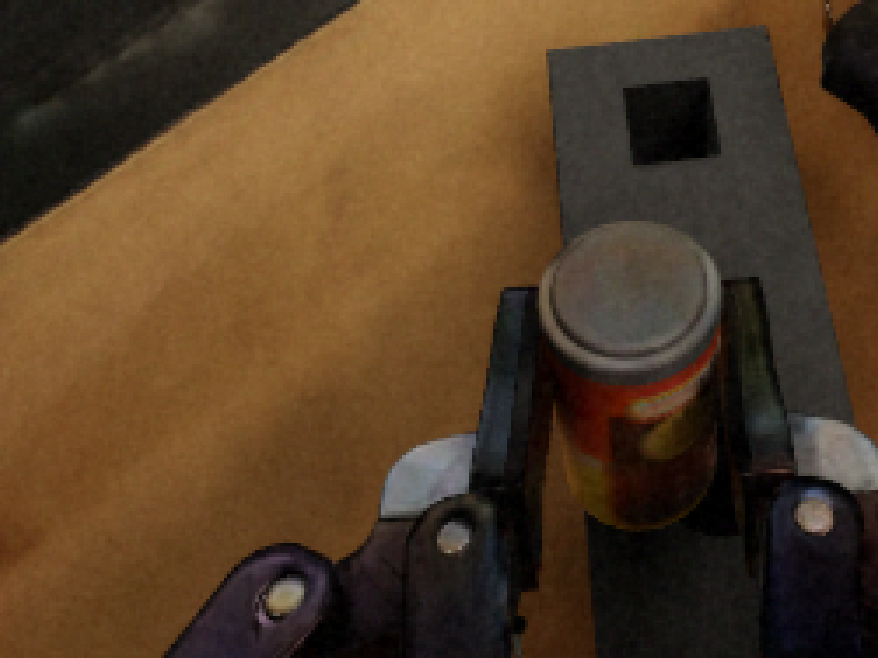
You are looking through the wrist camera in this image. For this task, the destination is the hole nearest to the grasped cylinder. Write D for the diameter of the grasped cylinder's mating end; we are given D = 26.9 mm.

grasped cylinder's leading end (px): [641, 455]
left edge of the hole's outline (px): [646, 452]
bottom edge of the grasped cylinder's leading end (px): [638, 533]
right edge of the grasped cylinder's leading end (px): [716, 455]
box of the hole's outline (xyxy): [647, 376, 797, 536]
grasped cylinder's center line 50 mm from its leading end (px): [629, 286]
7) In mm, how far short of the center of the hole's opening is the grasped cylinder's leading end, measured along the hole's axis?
Hard to tell from nearly end-on: roughly 0 to 8 mm. A look from the side would help.
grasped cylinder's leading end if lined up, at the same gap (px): [723, 447]
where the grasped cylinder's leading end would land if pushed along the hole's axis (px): [641, 461]
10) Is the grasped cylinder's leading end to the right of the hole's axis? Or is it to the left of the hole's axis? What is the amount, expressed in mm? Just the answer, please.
left, 14.7 mm
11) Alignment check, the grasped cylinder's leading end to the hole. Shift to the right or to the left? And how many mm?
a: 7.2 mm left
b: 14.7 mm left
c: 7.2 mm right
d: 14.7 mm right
d
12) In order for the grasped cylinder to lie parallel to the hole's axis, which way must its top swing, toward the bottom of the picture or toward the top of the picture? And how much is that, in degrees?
down, 18°
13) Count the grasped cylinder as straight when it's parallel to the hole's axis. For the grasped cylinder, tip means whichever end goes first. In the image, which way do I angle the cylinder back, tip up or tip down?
Tip up
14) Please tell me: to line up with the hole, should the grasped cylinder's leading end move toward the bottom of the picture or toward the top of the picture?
up
